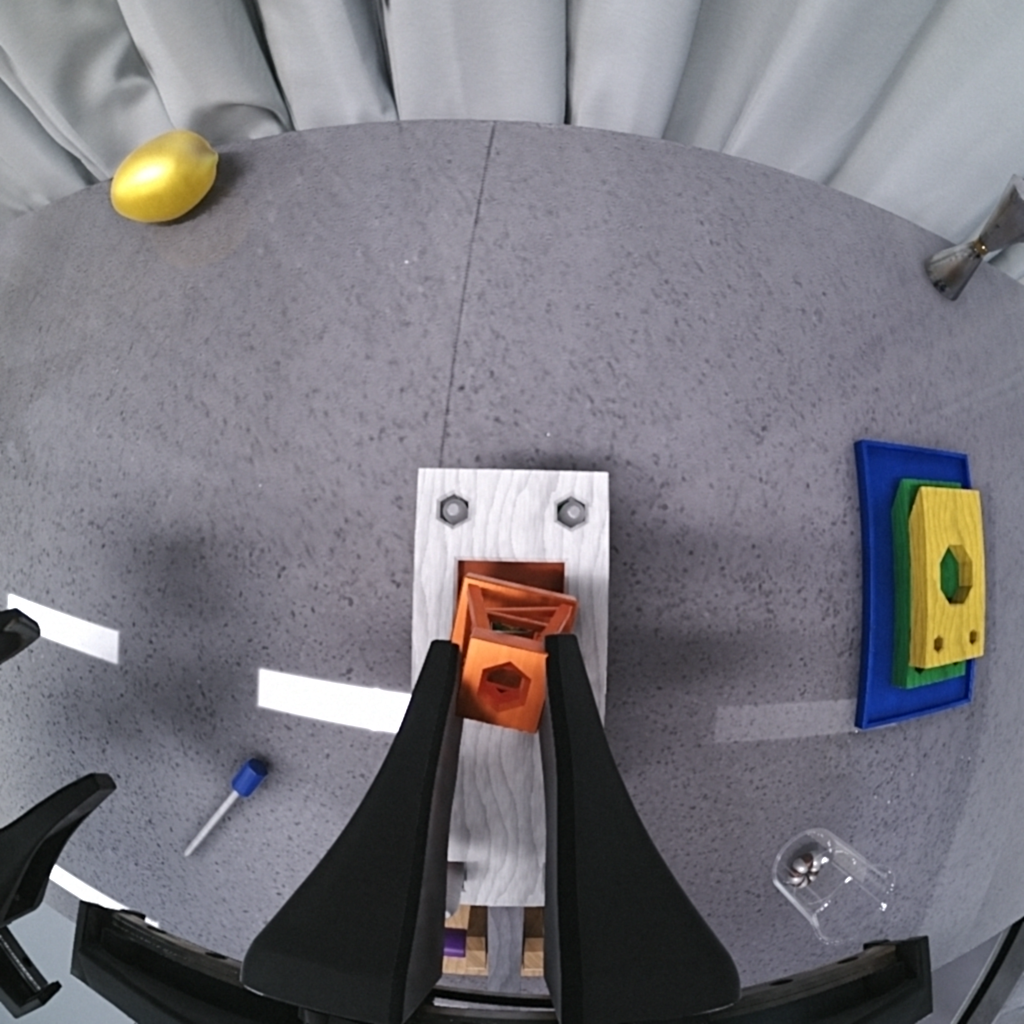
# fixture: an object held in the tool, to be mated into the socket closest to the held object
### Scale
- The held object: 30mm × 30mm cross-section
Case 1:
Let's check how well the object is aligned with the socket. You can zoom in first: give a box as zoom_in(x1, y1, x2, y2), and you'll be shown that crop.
zoom_in(420, 530, 690, 800)
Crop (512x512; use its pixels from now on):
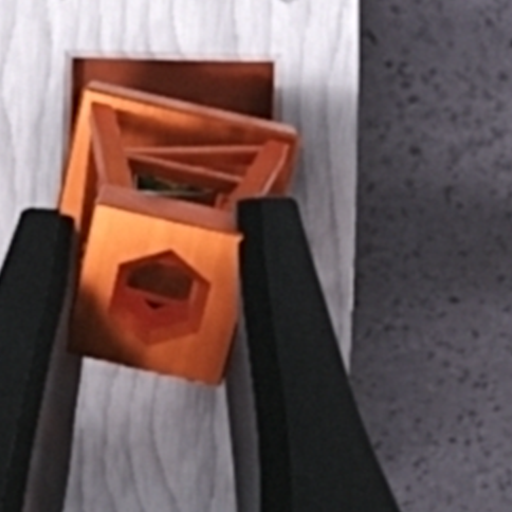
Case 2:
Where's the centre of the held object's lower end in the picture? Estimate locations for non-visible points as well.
(168, 203)
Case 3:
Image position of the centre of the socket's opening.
(171, 161)
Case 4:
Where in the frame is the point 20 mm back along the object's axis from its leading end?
(165, 241)
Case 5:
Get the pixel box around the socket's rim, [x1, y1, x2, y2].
[62, 52, 280, 267]
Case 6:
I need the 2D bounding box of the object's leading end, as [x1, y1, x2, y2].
[46, 79, 295, 319]
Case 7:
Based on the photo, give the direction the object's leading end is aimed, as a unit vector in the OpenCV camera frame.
[0.02, 0.01, 1.00]
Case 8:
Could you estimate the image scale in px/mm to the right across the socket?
6.7
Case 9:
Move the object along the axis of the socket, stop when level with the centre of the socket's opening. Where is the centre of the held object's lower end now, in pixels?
(169, 199)
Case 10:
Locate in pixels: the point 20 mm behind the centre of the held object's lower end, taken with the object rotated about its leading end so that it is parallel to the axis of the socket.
(168, 220)
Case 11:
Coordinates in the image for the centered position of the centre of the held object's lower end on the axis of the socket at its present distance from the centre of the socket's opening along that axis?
(171, 164)
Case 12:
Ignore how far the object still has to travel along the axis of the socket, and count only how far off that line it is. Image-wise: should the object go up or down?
Up
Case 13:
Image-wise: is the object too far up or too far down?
Too far down
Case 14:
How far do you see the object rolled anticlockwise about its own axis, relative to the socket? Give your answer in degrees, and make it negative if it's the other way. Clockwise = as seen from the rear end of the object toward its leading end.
-11.7
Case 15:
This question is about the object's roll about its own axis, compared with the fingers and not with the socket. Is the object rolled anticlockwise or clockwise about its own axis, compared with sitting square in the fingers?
Clockwise
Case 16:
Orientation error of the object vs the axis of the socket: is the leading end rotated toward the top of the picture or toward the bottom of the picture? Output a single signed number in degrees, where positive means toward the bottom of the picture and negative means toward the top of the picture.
-7.7
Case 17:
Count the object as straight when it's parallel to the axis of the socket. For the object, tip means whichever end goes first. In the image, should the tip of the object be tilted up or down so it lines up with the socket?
down
